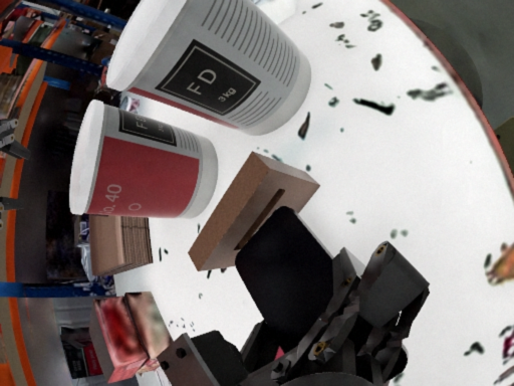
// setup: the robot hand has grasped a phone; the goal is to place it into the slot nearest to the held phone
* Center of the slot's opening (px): (258, 222)
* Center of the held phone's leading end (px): (258, 232)
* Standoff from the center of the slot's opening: 8.9 mm
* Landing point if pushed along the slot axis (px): (253, 225)
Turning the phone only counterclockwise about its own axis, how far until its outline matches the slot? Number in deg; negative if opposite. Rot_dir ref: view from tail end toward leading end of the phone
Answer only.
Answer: 5
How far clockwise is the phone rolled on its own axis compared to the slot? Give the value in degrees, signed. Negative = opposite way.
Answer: 5
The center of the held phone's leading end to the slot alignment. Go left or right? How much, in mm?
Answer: Right, 5.6 mm
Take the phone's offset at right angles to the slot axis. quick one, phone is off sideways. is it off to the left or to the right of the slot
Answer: to the left
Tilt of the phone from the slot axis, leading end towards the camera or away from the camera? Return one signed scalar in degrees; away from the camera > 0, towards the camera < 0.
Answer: 7
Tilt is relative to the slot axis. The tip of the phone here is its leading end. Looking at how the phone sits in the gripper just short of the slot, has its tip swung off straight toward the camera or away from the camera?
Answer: Its tip has swung 7° away from the camera.
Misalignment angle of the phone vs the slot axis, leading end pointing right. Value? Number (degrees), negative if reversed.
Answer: 4
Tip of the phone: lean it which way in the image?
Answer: Left
